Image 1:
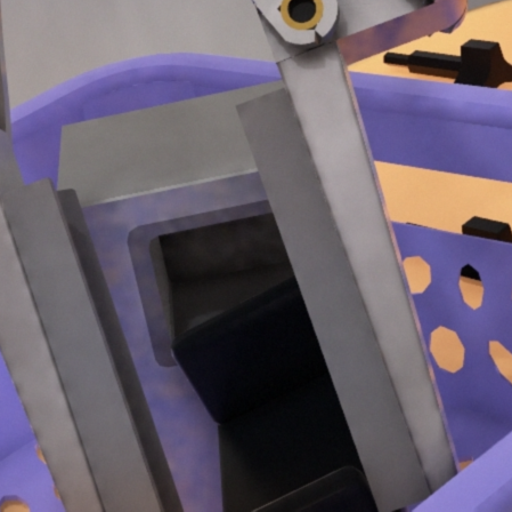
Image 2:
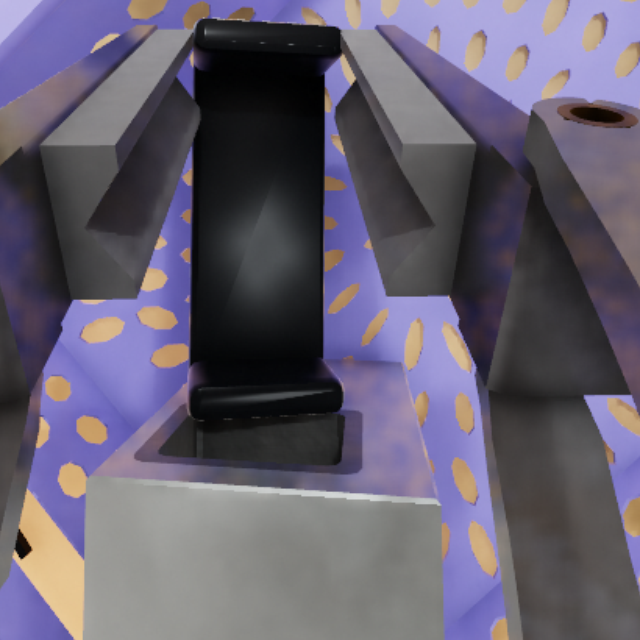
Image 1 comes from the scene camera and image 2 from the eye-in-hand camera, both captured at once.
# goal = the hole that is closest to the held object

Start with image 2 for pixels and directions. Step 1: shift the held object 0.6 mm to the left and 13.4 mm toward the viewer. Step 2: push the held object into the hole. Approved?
No. Turn the held object 17 deg clockwise, as seen from its rear end. Then make that move, and slide it straight in.
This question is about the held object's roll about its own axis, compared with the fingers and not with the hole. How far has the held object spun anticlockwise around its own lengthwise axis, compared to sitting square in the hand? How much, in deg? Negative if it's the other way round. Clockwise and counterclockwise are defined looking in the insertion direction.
+8
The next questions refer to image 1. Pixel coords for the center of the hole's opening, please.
[246, 279]
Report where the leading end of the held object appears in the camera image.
[272, 347]
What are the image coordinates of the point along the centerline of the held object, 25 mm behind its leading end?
[280, 414]
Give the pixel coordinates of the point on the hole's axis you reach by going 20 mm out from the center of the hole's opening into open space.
[253, 330]
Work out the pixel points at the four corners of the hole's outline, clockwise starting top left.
[146, 238], [321, 202], [344, 319], [173, 353]
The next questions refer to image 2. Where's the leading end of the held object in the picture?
[261, 400]
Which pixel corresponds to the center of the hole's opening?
[258, 432]
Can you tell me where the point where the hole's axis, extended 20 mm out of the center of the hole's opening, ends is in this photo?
[258, 320]
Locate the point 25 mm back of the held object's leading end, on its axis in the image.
[262, 277]
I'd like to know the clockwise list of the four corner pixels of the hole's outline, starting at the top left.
[195, 407], [345, 414], [340, 466], [153, 455]
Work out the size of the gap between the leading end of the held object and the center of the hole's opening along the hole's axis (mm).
1.3
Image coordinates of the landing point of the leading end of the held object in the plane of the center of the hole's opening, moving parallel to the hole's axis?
[261, 406]
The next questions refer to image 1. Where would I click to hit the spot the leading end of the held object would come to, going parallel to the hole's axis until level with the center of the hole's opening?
[271, 344]
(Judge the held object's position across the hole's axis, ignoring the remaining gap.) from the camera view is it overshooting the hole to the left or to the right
to the right
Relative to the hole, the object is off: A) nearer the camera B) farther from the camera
B
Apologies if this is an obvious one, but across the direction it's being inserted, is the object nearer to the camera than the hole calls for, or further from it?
further
